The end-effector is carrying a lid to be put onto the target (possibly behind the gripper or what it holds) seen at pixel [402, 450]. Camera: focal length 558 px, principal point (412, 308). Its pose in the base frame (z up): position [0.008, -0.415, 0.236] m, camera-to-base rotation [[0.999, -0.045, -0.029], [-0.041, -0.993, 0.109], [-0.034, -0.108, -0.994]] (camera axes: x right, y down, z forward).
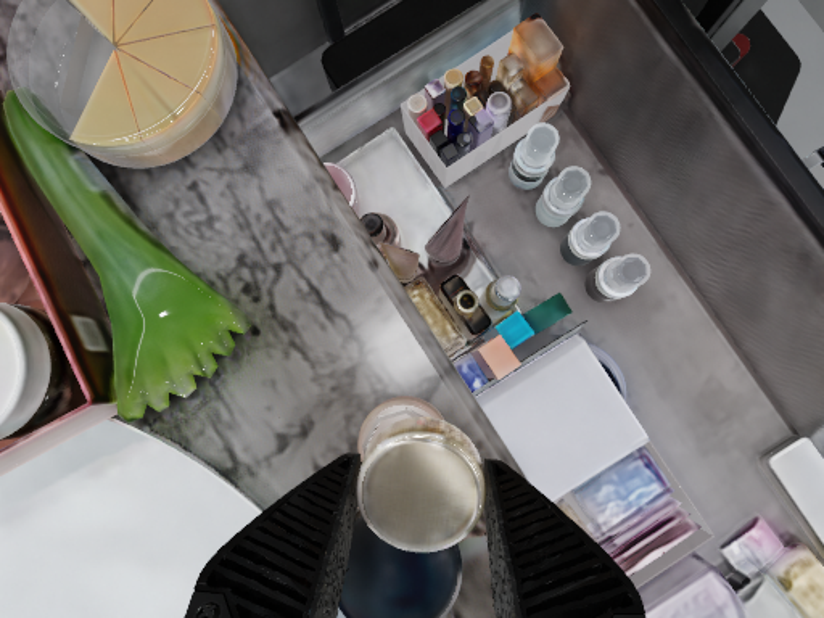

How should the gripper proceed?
Tilt the lid's back end 15.9° toward the top of the picture, pivoting on its leading end. Shift the lid 7.8 mm to the left. Then push it straight on.

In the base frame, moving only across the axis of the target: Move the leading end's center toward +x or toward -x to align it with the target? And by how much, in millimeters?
7.7 mm -x

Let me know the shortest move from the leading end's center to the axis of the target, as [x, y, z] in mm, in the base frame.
[-7.7, 0.9, 0.0]

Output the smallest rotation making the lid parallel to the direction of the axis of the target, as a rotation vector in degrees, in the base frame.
[-16, 1, 0]
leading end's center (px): (422, 472)
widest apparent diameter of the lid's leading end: 120 px
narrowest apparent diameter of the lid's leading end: 112 px
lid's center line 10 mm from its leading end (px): (421, 489)
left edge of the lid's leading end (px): (362, 471)
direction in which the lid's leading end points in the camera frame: [0.04, -0.17, 0.98]

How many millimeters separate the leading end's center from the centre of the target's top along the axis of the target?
Can't tell exactly when looking along the axis: probably 26 to 47 mm. A look from the side would settle it.
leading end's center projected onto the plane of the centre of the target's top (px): (423, 451)
